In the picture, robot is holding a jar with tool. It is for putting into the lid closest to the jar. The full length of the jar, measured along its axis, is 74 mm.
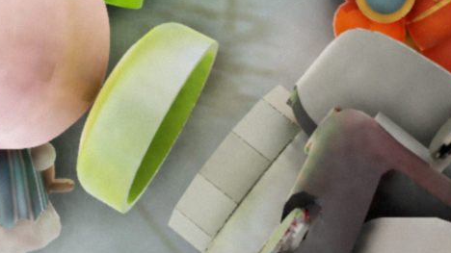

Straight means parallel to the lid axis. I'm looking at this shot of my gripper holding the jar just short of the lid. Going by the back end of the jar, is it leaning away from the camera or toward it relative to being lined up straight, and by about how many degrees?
Toward the camera, 5°
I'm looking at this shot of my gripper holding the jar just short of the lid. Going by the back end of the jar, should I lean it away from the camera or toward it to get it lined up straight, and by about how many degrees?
Away from the camera, 5°
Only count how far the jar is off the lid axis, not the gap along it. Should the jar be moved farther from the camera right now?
Yes
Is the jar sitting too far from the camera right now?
No
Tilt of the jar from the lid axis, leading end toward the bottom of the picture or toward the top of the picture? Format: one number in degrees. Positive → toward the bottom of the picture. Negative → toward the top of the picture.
-10
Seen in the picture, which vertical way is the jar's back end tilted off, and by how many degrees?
Down, 10°
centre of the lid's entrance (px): (171, 127)
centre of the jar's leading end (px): (226, 155)
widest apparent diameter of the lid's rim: 173 px
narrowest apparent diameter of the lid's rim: 20 px
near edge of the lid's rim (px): (161, 122)
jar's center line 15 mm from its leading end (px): (283, 201)
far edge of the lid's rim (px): (179, 132)
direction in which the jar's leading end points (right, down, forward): [-0.78, -0.62, 0.08]
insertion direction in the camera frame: [-0.88, -0.48, -0.01]
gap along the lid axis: 14.0 mm
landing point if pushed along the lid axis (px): (167, 123)
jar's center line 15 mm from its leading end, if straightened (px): (290, 190)
